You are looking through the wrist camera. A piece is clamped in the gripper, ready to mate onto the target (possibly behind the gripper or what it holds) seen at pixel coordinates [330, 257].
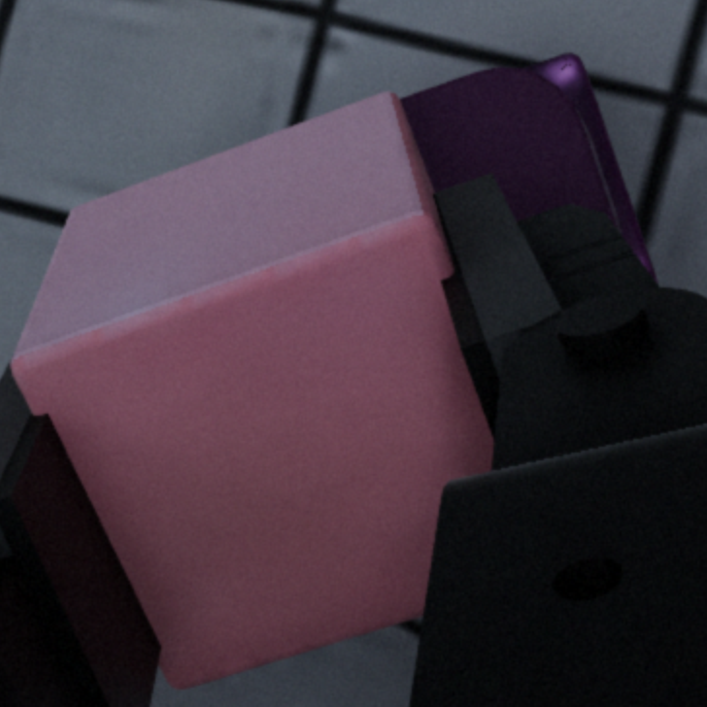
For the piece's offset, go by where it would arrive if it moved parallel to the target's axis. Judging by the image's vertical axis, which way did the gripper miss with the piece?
Down
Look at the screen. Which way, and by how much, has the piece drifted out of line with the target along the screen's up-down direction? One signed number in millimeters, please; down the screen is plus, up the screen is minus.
+3 mm
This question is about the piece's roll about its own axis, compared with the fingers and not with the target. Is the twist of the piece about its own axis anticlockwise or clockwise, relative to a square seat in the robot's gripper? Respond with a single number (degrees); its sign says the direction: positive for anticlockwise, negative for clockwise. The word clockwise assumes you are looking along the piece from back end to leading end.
1
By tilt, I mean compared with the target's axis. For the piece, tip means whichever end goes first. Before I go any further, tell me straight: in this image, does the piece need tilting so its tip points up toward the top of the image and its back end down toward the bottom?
No
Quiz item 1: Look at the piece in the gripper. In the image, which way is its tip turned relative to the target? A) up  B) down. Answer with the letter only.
A
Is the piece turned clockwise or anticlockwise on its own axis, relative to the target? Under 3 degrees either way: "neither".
neither
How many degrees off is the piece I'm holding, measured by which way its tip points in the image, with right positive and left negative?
-14°
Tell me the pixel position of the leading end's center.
(288, 294)
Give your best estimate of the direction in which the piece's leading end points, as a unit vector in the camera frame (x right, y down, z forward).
[0.03, -0.35, 0.94]
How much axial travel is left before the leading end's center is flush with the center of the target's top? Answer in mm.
Hard to tell when looking along the axis: probably 13 to 29 mm. A side view would help.
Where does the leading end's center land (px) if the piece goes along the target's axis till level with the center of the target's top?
(331, 285)
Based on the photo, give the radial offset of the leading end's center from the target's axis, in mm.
3 mm
